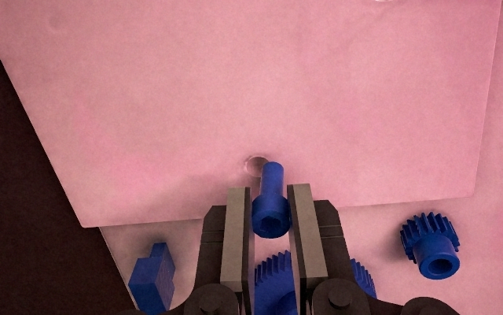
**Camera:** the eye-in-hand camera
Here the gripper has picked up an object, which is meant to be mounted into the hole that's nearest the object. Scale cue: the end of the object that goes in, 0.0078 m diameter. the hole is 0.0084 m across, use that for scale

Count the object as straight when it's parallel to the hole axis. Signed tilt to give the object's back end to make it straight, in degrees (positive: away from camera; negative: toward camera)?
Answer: -3°

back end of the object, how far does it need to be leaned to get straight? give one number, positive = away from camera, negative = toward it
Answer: -3°

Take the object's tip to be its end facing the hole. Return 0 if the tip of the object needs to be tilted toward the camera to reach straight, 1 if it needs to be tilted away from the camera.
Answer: 1

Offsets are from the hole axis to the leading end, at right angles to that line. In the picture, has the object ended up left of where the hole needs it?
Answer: No
